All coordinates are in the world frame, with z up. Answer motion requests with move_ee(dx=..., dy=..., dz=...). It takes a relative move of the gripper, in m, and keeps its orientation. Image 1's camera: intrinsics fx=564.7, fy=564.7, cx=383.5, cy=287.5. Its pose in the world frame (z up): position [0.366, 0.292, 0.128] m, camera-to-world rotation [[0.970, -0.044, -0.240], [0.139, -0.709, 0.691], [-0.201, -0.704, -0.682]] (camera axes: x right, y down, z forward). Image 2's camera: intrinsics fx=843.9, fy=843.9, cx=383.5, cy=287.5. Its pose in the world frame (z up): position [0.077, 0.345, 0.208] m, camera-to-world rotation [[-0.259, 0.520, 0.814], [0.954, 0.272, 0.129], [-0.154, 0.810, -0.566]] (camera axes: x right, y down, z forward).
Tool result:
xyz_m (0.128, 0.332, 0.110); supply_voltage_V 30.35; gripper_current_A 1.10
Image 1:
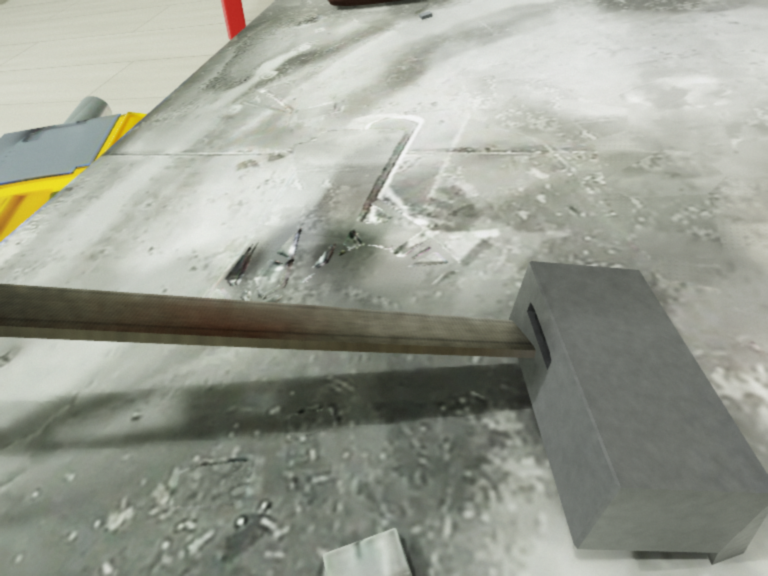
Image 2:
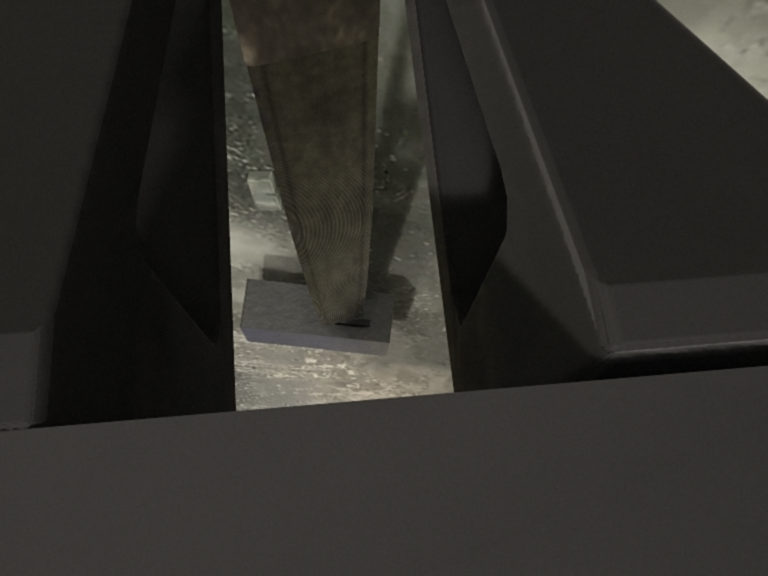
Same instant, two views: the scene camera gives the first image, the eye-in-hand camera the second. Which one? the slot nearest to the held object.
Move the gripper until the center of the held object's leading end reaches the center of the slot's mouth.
move_ee(dx=0.004, dy=0.003, dz=-0.002)
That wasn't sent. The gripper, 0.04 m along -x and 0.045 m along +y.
move_ee(dx=-0.040, dy=0.045, dz=0.000)
